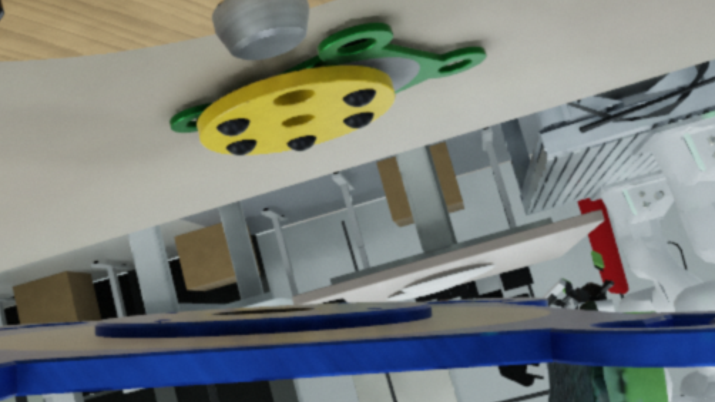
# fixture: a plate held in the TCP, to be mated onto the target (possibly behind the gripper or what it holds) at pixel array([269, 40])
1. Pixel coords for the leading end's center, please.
(263, 309)
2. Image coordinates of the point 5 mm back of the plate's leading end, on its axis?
(265, 349)
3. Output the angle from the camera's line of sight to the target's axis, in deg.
71 deg
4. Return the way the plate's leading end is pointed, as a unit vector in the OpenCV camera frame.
[-0.05, -1.00, 0.08]
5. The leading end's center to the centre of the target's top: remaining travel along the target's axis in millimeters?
31.0 mm
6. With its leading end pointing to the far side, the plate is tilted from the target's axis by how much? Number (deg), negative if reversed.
-5
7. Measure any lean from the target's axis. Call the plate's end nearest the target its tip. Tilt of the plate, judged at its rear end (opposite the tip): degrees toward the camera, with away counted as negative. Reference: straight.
-5°
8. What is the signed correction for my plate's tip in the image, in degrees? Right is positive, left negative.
-12°
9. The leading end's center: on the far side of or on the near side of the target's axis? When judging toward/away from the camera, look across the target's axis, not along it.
Far side
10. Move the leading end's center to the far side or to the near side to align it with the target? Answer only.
Near side
